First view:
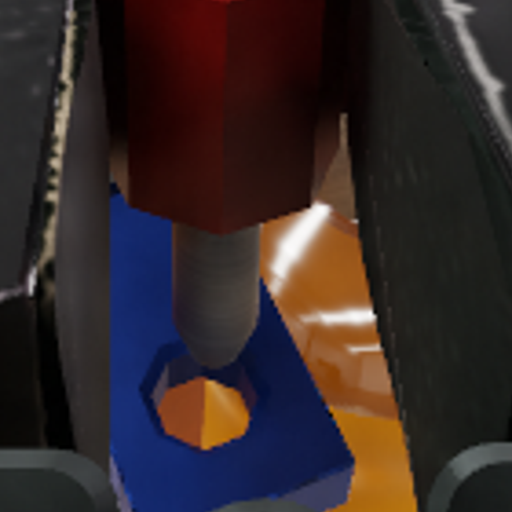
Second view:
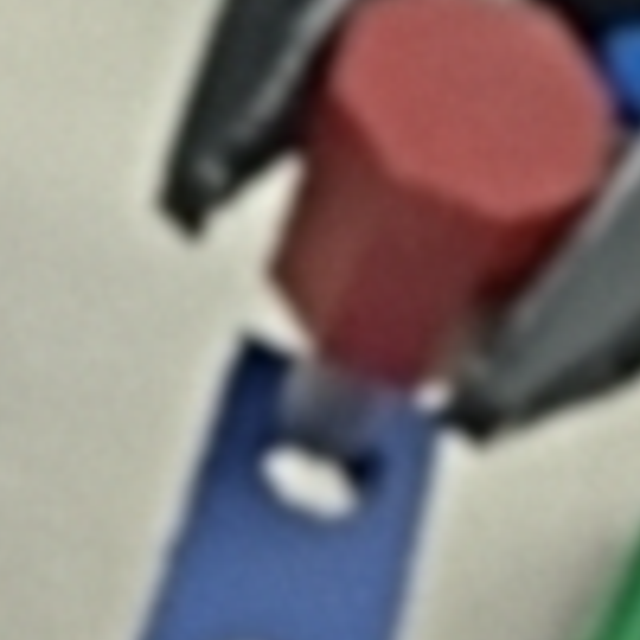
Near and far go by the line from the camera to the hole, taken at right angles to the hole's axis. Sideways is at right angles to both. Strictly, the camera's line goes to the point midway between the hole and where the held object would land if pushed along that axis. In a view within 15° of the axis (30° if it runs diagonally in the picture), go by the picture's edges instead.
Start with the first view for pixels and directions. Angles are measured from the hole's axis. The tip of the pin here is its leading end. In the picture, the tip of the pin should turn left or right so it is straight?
left

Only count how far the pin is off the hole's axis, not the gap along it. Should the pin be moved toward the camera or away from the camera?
toward the camera

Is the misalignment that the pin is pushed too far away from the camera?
Yes

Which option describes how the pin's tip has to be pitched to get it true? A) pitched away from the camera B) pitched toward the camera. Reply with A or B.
A

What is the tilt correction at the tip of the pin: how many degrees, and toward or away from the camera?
9.1° away from the camera
